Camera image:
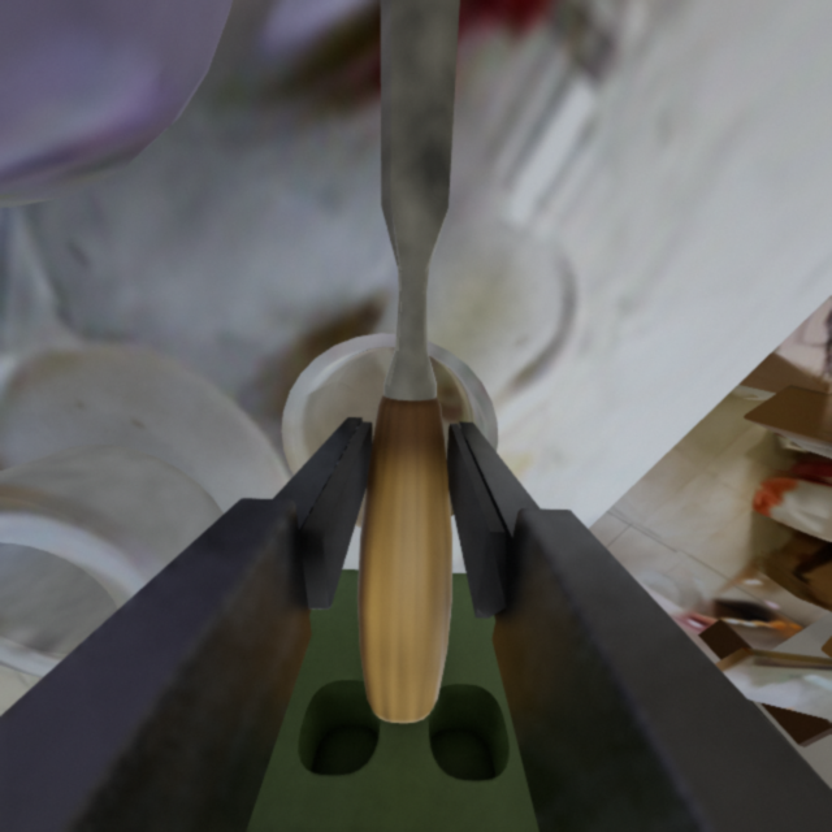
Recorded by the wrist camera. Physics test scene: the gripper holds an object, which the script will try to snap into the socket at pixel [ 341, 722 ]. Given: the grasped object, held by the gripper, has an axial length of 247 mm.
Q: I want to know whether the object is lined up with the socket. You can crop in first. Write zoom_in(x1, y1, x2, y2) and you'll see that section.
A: zoom_in(80, 332, 580, 832)
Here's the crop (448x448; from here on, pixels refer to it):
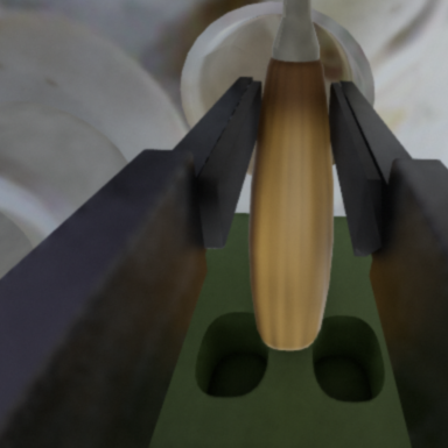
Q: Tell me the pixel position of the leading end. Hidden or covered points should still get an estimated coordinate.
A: (289, 319)
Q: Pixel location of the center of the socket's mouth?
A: (234, 349)
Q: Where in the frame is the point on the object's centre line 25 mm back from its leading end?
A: (290, 270)
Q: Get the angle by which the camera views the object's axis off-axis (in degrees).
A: 30
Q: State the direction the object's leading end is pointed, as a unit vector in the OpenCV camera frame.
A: [-0.03, 0.97, 0.25]
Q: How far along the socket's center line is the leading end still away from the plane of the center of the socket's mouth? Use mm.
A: 32.7 mm
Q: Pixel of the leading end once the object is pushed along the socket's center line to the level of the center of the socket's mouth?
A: (288, 365)
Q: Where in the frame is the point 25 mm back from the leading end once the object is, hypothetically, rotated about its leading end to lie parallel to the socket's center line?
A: (289, 276)
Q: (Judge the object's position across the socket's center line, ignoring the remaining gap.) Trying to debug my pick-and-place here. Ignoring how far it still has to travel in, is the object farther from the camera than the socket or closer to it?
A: Closer
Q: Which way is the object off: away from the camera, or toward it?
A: toward
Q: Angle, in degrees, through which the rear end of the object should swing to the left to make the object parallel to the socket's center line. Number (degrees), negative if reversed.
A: 1
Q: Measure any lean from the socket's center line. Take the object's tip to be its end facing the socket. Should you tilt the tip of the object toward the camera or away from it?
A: away
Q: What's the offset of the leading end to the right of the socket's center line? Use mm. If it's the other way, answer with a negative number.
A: 23.0
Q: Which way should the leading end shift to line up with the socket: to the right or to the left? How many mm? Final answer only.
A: 23.0 mm left
